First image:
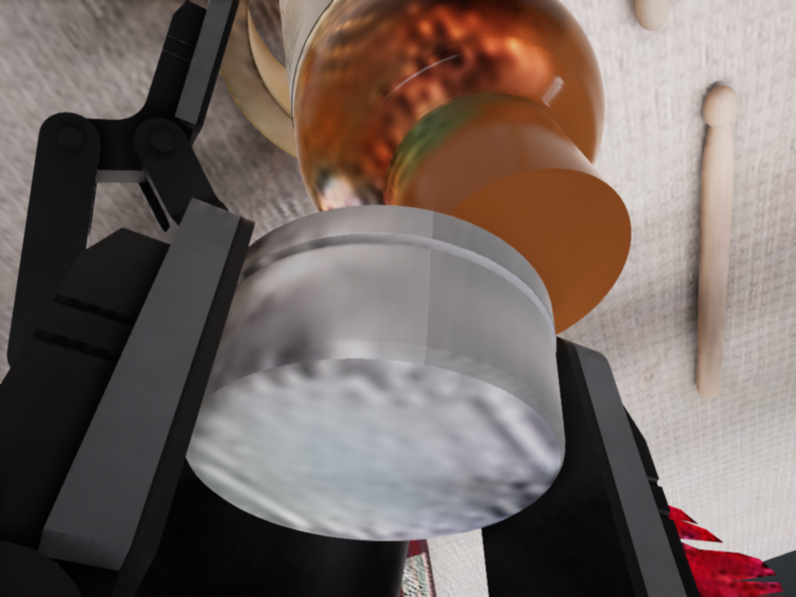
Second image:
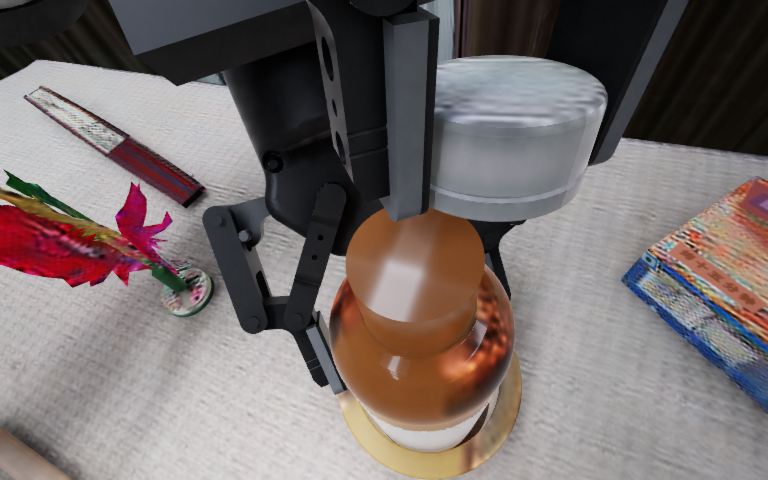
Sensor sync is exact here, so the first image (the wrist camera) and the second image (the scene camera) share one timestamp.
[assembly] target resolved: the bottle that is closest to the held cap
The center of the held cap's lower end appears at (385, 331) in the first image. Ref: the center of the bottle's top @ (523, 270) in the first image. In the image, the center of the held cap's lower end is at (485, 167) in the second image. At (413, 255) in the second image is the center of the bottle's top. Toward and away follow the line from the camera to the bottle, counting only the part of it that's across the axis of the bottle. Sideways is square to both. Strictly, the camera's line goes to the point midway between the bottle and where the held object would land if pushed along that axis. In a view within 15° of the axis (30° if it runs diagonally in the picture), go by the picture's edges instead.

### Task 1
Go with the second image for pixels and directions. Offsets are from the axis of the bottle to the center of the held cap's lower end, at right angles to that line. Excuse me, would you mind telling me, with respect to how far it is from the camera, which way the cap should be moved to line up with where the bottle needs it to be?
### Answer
Nearer the camera

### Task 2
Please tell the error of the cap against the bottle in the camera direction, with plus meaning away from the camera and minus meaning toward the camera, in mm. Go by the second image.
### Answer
+17.1 mm

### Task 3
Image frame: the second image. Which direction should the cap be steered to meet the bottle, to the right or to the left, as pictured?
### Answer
It should be steered to the left.

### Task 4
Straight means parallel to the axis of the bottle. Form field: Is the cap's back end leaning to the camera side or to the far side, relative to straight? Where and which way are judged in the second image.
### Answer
The back end leans 15° to the far side.

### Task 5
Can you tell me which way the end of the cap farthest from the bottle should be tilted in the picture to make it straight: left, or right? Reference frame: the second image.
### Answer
Left

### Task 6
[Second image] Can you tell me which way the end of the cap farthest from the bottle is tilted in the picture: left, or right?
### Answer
Right
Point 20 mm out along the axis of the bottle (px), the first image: (581, 366)
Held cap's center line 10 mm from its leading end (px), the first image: (381, 399)
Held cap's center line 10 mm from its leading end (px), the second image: (491, 126)
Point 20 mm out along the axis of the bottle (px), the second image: (406, 204)
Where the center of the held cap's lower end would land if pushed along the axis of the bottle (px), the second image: (481, 200)
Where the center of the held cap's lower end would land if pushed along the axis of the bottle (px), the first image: (368, 271)

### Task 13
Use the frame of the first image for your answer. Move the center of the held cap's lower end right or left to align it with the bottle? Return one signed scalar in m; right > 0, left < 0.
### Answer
0.0206
